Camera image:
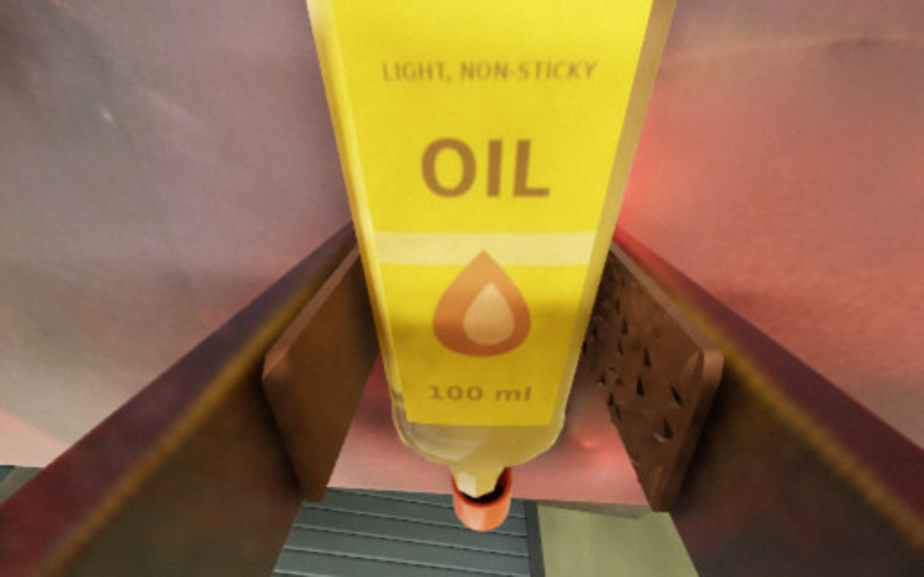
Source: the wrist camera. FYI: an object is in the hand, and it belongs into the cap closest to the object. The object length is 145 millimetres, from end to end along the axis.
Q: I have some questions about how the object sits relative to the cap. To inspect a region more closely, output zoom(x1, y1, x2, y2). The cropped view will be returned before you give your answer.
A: zoom(370, 340, 580, 550)
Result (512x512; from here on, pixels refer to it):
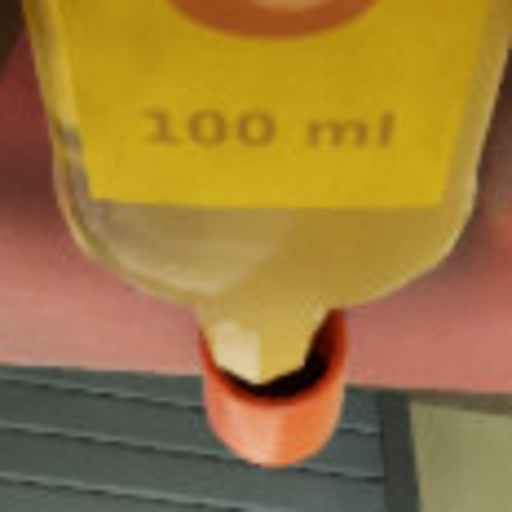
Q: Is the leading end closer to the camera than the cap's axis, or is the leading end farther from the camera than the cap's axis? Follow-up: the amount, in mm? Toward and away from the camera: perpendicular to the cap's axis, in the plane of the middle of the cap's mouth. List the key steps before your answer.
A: Leading end at (258, 322), cap at (273, 332)
Gap along the axis ≈ 2.7 mm
Pushed straight in, it lands at (258, 331)
Its miss has a component of 0.5 px farther from the camera
Scale that way ≈ 7.35 px/mm
Offset = 0.5 / 7.35 = 0.1 mm
Final answer: Farther, 0.1 mm
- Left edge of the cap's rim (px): (209, 331)
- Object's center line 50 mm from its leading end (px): (264, 89)
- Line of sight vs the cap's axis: 25 deg
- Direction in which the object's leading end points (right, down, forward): [0.01, 0.77, 0.63]
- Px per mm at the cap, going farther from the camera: 7.4
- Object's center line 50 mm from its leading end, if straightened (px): (257, 86)
